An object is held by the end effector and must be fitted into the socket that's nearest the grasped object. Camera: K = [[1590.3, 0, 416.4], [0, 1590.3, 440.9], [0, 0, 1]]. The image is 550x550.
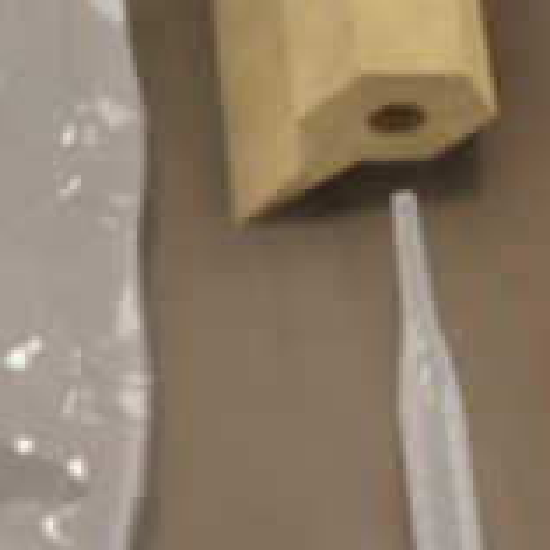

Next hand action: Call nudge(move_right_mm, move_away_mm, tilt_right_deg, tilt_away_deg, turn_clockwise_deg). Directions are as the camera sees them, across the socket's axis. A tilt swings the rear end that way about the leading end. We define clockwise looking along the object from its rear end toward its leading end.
nudge(0.5, 0.1, 0, 0, 0)
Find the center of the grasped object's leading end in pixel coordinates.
(403, 196)
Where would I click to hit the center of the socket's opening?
(397, 119)
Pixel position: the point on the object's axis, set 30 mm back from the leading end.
(434, 436)
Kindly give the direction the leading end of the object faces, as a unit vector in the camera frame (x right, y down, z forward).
[-0.12, -0.95, 0.28]
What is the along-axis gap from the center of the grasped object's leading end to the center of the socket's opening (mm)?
10.3 mm
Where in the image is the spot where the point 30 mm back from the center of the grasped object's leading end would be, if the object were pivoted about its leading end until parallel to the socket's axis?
(434, 436)
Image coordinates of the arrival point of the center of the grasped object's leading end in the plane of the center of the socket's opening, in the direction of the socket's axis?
(393, 119)
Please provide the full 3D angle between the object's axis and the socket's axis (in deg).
0°
